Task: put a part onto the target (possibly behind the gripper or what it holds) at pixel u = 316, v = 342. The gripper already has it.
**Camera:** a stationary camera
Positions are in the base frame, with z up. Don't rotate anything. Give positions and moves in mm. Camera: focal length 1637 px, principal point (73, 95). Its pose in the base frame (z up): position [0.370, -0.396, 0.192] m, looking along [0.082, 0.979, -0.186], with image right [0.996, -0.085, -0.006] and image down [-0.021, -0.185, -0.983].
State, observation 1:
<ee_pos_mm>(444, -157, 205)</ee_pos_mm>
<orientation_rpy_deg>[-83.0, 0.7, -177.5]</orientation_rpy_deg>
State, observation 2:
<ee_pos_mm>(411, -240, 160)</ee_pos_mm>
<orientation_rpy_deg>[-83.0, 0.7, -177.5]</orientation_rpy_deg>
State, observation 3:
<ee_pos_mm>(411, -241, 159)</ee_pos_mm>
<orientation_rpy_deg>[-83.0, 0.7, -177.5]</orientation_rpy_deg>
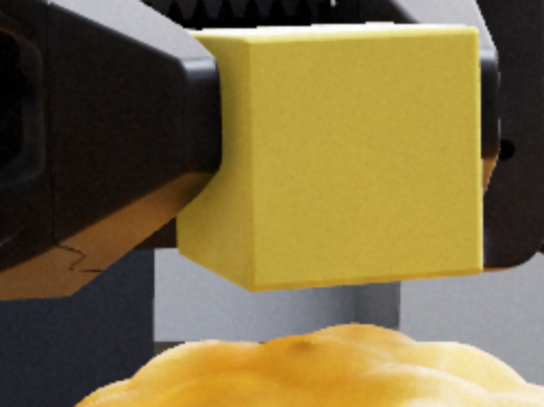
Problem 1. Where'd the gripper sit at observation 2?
(411, -240, 160)
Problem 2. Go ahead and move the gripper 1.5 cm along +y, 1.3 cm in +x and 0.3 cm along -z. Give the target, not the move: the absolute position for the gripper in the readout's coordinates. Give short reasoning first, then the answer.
Now at (411, -241, 159)
Move by (13, 15, -3)
x: 411 + 13 = 424
y: -241 + 15 = -226
z: 159 - 3 = 156
Answer: (424, -226, 156)
